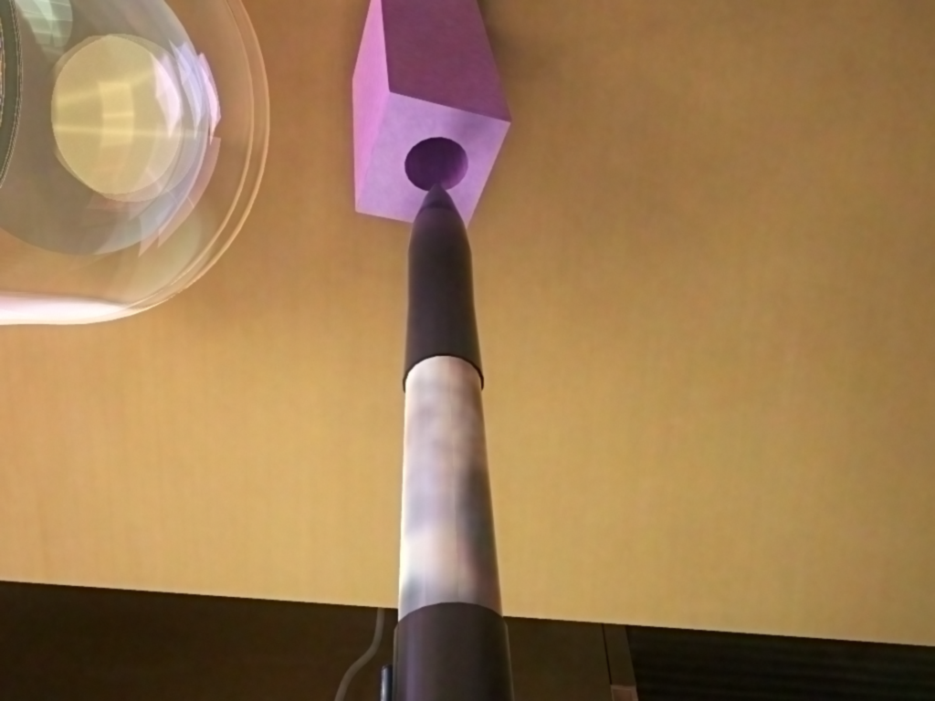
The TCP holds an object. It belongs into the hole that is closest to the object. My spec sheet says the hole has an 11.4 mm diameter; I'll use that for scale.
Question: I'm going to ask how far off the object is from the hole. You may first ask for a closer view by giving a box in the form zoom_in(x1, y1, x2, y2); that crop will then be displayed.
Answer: zoom_in(290, 120, 520, 350)
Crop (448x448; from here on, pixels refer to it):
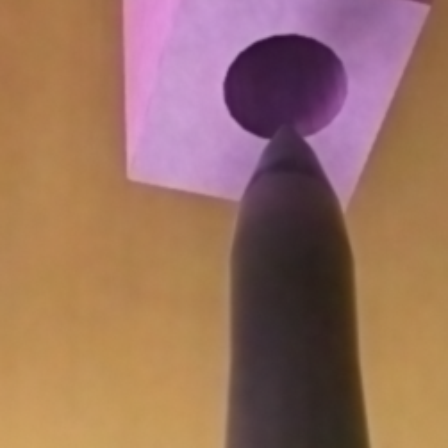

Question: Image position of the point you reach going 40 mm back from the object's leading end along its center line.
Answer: x=296, y=409

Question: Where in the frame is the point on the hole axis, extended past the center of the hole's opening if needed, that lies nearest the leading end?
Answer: x=292, y=129

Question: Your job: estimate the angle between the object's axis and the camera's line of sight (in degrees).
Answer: 27°

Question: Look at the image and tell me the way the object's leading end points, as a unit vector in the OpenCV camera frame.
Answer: [-0.05, -0.64, 0.76]

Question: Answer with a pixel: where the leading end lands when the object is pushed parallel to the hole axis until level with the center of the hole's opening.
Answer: x=281, y=90

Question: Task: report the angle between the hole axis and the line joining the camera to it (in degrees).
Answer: 34°

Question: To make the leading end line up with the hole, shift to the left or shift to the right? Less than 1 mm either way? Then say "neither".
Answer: neither

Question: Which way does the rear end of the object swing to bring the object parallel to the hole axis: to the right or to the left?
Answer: Right

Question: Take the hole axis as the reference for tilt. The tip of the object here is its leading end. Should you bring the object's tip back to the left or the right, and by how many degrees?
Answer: The left, 3°

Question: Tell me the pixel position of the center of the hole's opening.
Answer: x=285, y=89

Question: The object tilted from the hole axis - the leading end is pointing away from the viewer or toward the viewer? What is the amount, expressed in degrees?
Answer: Away, 9°

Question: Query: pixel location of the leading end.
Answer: x=287, y=130
